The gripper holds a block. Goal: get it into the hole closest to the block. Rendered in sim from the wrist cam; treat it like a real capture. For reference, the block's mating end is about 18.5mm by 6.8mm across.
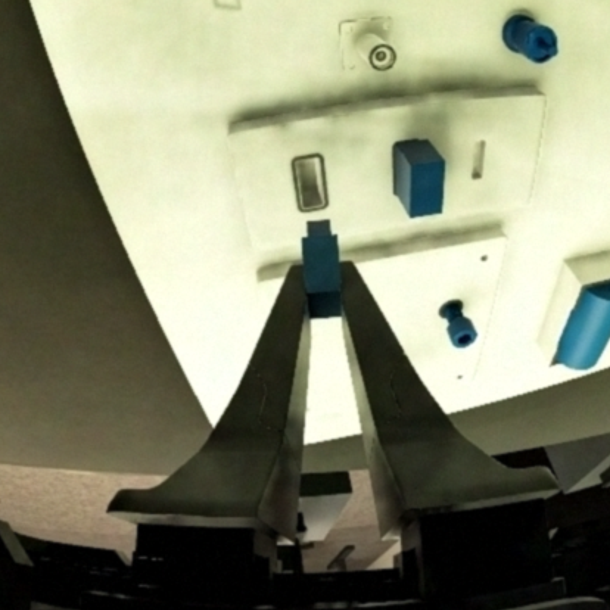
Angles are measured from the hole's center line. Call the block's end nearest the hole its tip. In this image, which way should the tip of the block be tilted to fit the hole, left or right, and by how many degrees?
Left, 8 degrees
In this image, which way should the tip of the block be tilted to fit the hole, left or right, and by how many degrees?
Left, 8 degrees
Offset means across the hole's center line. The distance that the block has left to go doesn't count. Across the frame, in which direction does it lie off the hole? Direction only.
left
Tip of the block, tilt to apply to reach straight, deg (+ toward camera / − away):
2°
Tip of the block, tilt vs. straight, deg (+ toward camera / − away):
-2°
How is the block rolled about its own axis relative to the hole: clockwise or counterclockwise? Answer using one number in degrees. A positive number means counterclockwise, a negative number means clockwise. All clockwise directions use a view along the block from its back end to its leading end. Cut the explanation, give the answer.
0
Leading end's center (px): (321,245)
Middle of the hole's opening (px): (310,184)
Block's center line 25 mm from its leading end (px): (324,303)
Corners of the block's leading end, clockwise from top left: (306,221), (329,218), (334,267), (312,269)
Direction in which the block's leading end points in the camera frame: [0.01, -0.69, 0.72]
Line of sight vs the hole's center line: 32°
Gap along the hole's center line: 31.7 mm
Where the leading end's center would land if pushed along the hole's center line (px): (304,190)
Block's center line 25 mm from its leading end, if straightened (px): (338,303)
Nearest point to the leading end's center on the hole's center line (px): (328,237)
